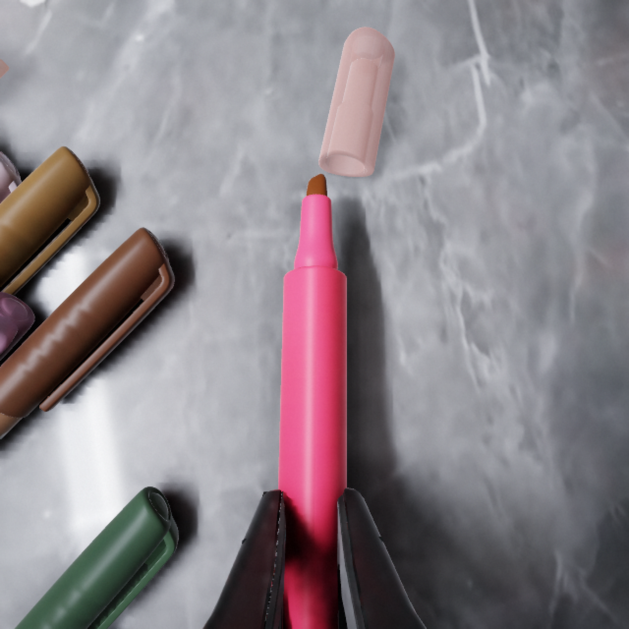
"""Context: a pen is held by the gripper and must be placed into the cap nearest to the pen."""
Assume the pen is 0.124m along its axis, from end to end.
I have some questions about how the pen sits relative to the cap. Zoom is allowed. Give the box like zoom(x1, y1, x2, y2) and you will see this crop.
zoom(200, 40, 450, 290)
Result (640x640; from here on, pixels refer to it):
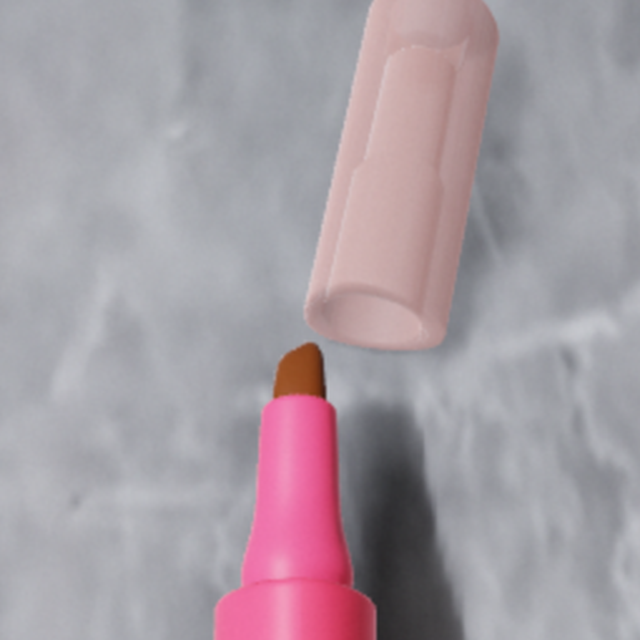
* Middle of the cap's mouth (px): [371, 321]
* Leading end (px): [304, 341]
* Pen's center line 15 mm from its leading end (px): [302, 486]
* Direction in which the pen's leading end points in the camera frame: [0.01, -0.98, 0.18]
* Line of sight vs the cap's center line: 66 degrees
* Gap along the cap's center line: 7.6 mm
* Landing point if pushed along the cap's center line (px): [319, 268]
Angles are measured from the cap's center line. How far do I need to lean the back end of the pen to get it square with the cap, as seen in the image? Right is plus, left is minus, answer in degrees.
-10°
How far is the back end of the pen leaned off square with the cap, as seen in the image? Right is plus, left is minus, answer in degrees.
10°
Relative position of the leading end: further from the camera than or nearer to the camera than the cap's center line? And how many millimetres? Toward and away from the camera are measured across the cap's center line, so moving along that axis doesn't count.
Nearer, 9.1 mm
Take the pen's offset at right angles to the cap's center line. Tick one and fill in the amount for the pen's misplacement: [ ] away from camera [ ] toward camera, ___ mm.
Toward camera, 9.1 mm
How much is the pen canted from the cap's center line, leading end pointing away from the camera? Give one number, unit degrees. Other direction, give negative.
+5
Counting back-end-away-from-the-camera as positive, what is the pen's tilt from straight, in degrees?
-5 degrees
